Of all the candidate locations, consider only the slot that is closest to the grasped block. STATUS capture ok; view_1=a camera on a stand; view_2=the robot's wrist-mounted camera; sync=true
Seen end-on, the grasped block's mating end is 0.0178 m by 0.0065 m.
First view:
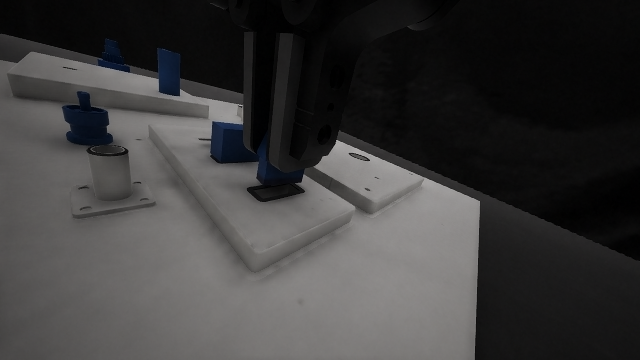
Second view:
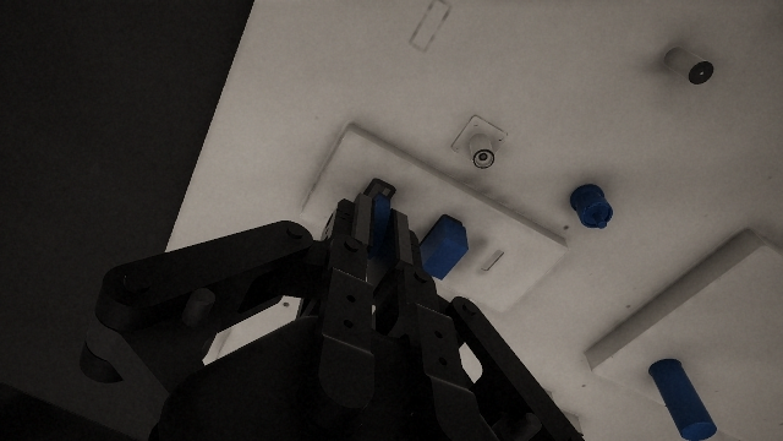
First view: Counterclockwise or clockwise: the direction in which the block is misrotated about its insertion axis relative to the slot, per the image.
clockwise
